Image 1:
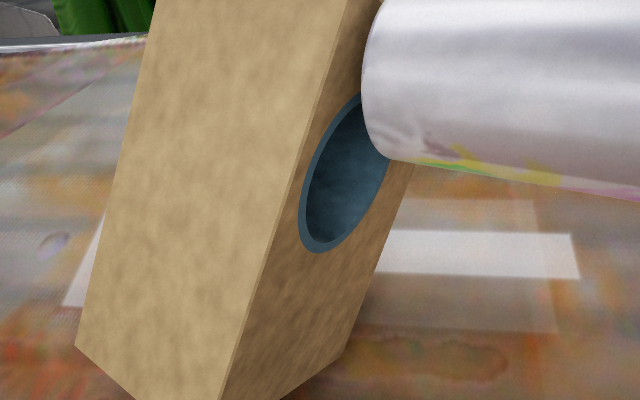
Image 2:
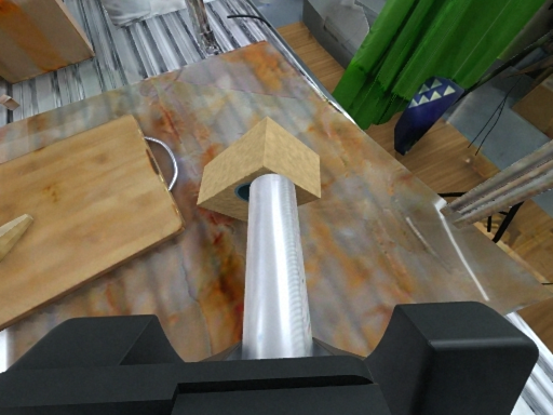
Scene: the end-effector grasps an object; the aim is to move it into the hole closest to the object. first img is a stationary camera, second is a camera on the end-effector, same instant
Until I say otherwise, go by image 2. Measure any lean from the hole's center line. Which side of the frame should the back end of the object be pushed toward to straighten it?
Left
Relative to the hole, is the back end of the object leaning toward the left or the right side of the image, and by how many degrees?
Toward the right side, 4 degrees
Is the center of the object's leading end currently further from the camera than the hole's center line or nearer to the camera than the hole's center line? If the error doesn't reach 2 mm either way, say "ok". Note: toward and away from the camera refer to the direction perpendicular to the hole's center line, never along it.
Nearer
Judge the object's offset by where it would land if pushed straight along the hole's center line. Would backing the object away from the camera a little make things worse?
No
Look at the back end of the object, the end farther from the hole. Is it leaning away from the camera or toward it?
Toward it
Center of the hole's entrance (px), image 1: [352, 172]
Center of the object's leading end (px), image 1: [402, 75]
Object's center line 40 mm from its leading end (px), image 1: [584, 86]
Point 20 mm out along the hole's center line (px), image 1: [418, 201]
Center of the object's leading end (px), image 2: [272, 188]
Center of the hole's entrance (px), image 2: [258, 194]
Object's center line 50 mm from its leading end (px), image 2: [274, 237]
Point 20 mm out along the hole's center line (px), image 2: [256, 212]
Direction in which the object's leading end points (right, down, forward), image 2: [-0.04, -0.81, 0.58]
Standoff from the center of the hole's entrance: 6.5 mm
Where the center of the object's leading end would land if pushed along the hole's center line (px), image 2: [272, 182]
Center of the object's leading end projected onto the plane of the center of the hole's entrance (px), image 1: [379, 67]
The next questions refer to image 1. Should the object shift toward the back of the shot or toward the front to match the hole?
Toward the back
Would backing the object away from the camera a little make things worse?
No
